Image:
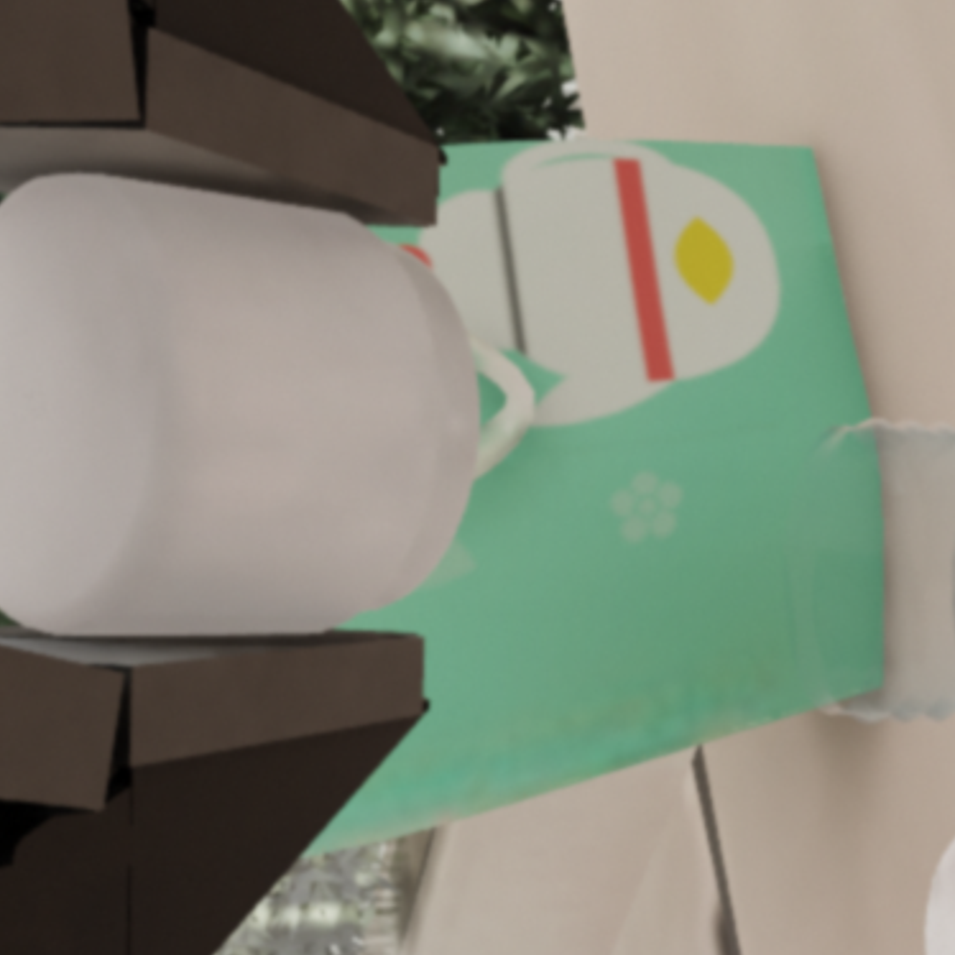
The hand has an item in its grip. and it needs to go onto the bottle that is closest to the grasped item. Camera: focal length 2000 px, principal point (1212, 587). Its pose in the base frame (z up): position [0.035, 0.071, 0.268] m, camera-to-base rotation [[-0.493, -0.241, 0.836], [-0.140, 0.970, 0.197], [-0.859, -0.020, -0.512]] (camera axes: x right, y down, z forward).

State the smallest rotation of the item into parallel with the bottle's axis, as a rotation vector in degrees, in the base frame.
[-5, 26, 0]
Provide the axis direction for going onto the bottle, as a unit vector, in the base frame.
[0.00, 0.00, -1.00]
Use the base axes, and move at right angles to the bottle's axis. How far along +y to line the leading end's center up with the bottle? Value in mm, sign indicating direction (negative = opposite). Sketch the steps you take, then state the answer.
Move down in the image ≈ 10.2 mm, along [-0.20, 0.98, 0.00]
Move farther from the camera ≈ -1.2 mm, along [0.98, 0.20, 0.00]
y: 10.2 × 0.98 + -1.2 × 0.2 = 9.8 mm
Final answer: +9.8
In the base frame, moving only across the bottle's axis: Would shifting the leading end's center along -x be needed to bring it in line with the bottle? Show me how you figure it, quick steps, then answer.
Move down in the image ≈ 10.2 mm, along [-0.20, 0.98, 0.00]
Move farther from the camera ≈ -1.2 mm, along [0.98, 0.20, 0.00]
x: 10.2 × -0.2 + -1.2 × 0.98 = -3.2 mm
Final answer: yes
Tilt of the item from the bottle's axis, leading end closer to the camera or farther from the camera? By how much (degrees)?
farther, 27°
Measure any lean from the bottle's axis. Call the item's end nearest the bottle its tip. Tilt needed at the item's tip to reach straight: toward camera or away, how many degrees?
Toward, 27°
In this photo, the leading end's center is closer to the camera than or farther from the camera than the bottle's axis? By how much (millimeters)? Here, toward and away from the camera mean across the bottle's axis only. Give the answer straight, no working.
farther, 1.2 mm
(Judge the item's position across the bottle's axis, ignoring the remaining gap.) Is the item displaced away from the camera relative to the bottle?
Yes
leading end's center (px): (361, 426)
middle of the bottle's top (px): (854, 570)
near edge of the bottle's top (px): (913, 577)
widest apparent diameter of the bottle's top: 303 px
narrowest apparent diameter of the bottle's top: 109 px
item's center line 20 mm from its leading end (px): (103, 406)
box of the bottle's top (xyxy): [804, 417, 912, 720]
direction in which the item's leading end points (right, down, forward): [0.54, 0.00, 0.84]
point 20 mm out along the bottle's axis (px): (625, 564)
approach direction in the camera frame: [0.86, 0.02, 0.51]
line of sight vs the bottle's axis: 69°
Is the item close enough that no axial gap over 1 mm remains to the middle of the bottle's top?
no
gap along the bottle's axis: 40.3 mm
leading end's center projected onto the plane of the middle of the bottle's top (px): (854, 454)
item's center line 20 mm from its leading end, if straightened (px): (65, 409)
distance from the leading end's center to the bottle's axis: 10.3 mm
